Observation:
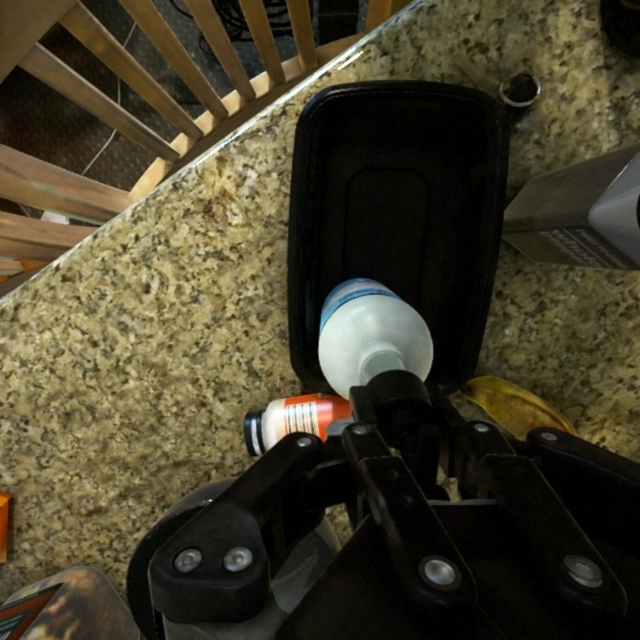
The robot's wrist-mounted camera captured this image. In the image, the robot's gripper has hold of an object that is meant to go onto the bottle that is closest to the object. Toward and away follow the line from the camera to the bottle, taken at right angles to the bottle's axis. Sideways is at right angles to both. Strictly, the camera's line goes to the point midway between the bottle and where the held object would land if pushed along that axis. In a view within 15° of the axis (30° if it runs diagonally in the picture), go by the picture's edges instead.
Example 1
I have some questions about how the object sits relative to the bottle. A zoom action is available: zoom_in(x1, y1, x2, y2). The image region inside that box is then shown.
zoom_in(300, 300, 510, 510)
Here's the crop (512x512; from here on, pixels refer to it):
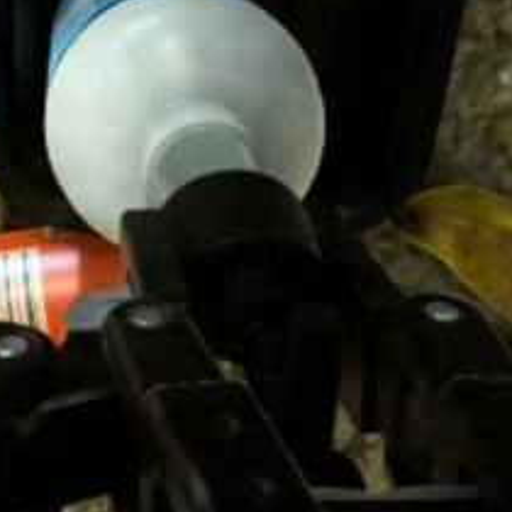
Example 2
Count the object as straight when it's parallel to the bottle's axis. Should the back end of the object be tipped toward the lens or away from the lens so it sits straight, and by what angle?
Toward the lens, 16°
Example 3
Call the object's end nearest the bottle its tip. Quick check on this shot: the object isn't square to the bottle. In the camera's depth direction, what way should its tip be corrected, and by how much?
Away from the camera, 16°
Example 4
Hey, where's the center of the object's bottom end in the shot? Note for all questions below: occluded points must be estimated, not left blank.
(228, 229)
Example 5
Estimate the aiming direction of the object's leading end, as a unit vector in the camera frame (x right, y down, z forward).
[-0.01, -0.48, 0.88]
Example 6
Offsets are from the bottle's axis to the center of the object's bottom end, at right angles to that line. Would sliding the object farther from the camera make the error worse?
Yes
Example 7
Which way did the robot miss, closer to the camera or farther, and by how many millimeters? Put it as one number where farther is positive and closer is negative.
+3.9 mm
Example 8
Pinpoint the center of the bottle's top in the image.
(206, 178)
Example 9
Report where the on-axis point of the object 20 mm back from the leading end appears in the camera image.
(251, 309)
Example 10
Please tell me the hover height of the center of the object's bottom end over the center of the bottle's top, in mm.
17.2 mm
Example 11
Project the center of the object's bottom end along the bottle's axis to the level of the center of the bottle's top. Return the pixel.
(213, 195)
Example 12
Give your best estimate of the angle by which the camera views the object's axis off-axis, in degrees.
41 degrees
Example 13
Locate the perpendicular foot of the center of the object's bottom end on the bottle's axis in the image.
(220, 210)
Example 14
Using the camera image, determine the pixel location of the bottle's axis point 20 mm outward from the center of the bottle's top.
(223, 216)
